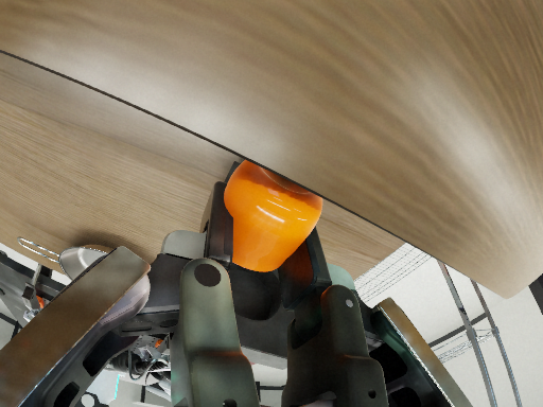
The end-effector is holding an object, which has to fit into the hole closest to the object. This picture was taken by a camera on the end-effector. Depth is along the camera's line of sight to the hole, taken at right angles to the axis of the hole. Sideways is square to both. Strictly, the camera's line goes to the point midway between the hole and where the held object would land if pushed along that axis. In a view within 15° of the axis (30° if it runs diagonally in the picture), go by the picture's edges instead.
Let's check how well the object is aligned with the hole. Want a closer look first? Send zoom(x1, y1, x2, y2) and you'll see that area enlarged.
zoom(70, 140, 330, 400)
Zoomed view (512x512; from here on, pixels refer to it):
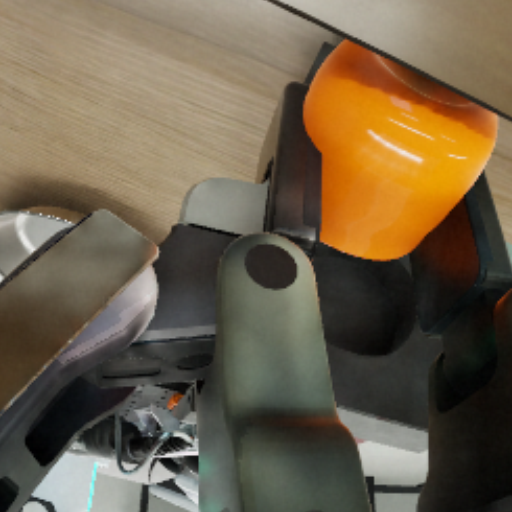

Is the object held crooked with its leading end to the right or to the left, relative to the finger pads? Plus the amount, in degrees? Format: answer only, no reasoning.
0 degrees

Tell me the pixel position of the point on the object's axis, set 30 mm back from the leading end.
(419, 87)

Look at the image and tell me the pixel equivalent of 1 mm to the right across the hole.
3.9

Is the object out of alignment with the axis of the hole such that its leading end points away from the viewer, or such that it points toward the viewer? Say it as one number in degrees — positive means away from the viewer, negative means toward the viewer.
+1

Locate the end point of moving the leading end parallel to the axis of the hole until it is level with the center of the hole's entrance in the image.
(300, 276)

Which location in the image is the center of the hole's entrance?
(355, 291)

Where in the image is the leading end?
(352, 195)

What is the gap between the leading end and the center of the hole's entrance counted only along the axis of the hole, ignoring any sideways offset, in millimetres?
35.0 mm

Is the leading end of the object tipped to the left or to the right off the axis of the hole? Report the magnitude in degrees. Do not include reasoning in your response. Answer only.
Right, 1 degree

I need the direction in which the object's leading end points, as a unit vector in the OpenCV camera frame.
[-0.42, 0.68, 0.60]
